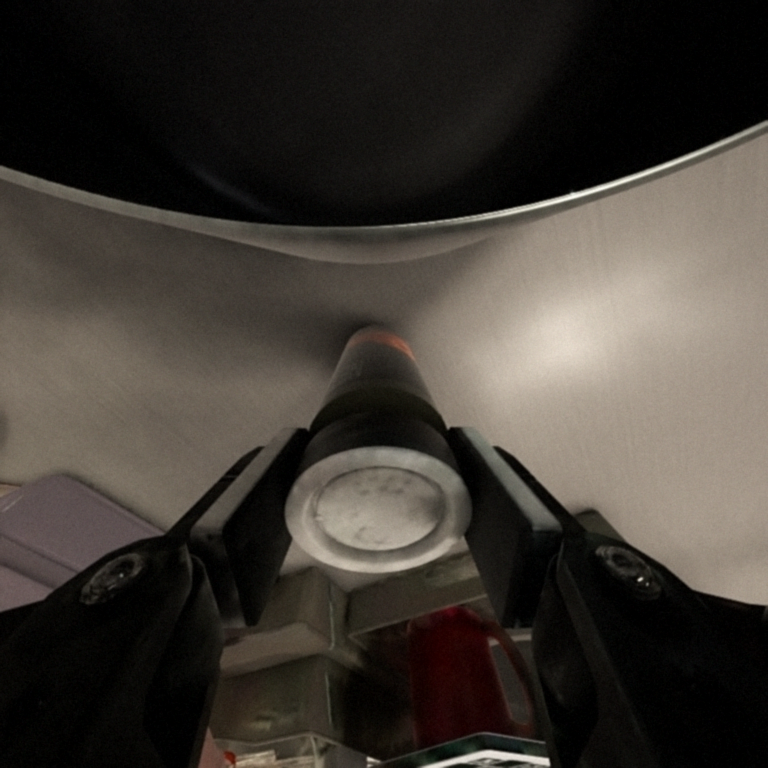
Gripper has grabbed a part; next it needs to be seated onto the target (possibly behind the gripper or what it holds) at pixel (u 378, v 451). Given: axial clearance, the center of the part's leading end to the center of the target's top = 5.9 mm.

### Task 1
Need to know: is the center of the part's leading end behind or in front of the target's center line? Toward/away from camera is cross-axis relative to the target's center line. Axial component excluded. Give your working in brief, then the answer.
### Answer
Leading end at (378, 475), target at (378, 451)
Gap along the axis ≈ 5.9 mm
Pushed straight on, it lands at (378, 460)
Its miss has a component of 8.8 px away from the viewer
Scale that way ≈ 2.74 px/mm
Offset = 8.8 / 2.74 = 3.2 mm
Answer: behind
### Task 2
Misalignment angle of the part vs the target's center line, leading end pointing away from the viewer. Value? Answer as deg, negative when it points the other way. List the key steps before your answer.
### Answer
If it were straight, the part would be seen about 46° from end-on
It's seen about 47° from end-on
Its tail end leans 47 - 46 = 1° away from the viewer, so its leading end points toward the viewer
Answer: -1
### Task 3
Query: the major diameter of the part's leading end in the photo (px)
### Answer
153 px
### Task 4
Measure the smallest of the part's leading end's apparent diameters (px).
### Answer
112 px
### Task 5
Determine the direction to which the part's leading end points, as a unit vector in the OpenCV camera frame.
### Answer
[-0.03, -0.44, 0.90]
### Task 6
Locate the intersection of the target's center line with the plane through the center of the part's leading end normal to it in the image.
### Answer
(378, 466)
